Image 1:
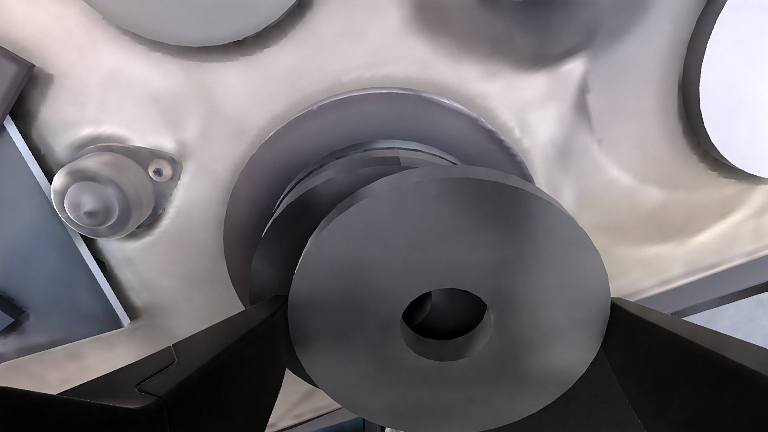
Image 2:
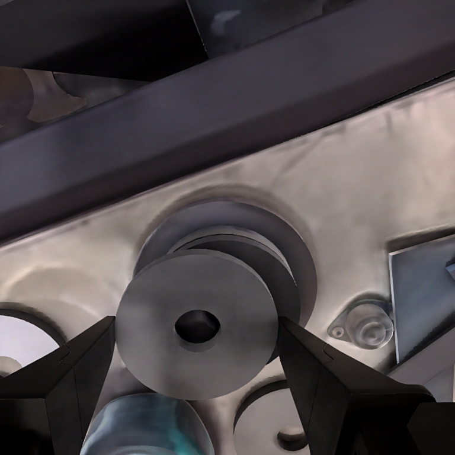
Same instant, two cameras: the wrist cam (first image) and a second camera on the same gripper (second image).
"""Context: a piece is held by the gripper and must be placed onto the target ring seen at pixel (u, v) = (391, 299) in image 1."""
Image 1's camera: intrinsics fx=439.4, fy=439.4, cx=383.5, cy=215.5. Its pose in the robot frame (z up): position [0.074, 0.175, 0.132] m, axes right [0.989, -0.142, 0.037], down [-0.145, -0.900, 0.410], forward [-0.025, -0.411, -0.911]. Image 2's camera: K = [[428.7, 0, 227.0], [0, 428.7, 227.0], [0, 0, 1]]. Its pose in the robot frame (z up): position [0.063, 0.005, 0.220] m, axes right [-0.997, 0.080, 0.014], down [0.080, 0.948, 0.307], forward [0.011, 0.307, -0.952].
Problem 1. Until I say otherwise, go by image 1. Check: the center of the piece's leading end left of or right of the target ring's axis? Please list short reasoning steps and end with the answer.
Leading end at [443, 306], target ring at [391, 299]
Gap along the axis ≈ 6.9 mm
Pushed straight on, it lands at [438, 290]
Its miss has a component of 48.5 px right
Scale that way ≈ 3.79 px/mm
Offset = 48.5 / 3.79 = 12.8 mm
=> Right
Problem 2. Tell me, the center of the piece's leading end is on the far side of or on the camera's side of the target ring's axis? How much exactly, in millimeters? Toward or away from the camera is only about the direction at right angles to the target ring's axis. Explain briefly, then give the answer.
Image 1: leading end at [443, 306], target ring at [391, 299]
Image 2: leading end at [197, 323], target ring at [224, 312]
Let g be the gap along the axis, d the offset away from image 1's camera, and s the offset to the right in image 1
s ≈ 12.8 mm
In image 1 it looks 2.7 mm out along the axis: 0.58 g + 0.81 d - 0.08 s = 2.7
In image 2 it looks 4.8 mm out along the axis: 0.49 g - 0.87 d + 0.09 s = 4.8
Solving: g = 6.9 mm, d = -0.3 mm
=> 0.3 mm to the camera's side
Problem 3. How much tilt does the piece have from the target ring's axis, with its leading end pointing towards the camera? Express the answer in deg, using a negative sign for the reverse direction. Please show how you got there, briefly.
If it were straight, the piece would be seen about 37° from end-on
It's seen about 38° from end-on
Its back end leans 38 - 37 = 1° away from the camera, so its leading end points towards the camera
=> 1
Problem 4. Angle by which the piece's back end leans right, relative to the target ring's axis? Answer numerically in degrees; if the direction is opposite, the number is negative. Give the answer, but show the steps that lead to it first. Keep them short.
Leading end at [443, 306]
10 mm back along its center line: [447, 333]
If it were straight, that would be at [450, 332]
The difference has a component of 2.8 px left
At about 4.4 px/mm, that's 2.8 / 4.4 = 0.6 mm
Its back end leans asin(0.6 / 10) = 3° that way, so its leading end points right
=> -3
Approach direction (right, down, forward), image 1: [-0.04, -0.41, 0.91]
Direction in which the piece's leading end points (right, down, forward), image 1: [0.02, -0.43, 0.90]
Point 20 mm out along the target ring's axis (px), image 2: [224, 334]
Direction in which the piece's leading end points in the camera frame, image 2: [-0.08, -0.28, 0.96]
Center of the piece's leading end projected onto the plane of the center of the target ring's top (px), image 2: [198, 315]
